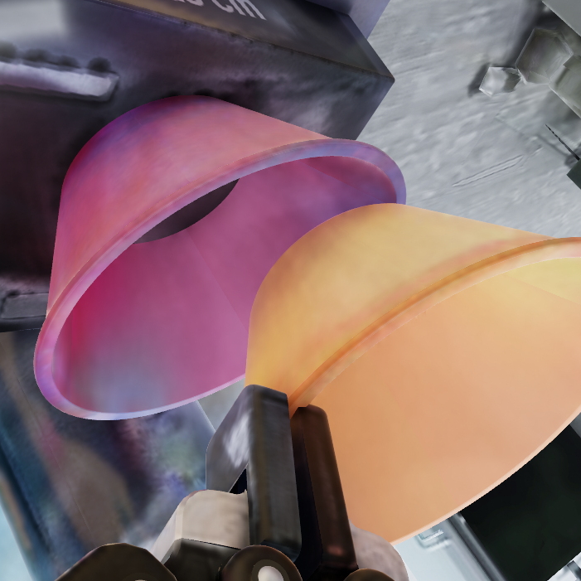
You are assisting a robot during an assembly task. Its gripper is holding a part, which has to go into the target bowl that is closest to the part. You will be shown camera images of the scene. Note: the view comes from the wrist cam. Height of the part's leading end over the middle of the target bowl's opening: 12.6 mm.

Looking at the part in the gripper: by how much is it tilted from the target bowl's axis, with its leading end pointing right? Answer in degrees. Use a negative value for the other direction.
1

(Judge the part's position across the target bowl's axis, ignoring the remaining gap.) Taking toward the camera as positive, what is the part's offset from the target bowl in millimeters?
-8 mm

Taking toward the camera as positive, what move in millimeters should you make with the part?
8 mm

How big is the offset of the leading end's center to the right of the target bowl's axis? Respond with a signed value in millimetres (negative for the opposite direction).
28

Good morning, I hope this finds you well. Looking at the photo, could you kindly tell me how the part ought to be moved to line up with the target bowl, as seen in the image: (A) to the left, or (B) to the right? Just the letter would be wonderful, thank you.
A

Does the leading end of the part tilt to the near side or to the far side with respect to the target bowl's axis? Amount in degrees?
far side, 15°

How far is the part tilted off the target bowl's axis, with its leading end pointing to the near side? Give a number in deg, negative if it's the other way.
-15

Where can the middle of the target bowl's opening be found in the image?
(240, 300)

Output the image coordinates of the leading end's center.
(344, 287)

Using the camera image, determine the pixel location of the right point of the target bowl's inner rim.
(394, 193)

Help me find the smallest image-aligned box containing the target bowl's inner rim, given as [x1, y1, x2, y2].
[54, 156, 394, 412]

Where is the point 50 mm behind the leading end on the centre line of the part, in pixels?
(437, 412)

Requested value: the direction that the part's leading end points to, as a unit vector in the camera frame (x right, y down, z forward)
[-0.45, -0.66, 0.60]

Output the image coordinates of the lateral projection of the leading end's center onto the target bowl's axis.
(261, 332)

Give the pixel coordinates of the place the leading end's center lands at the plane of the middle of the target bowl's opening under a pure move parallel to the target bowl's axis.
(322, 256)
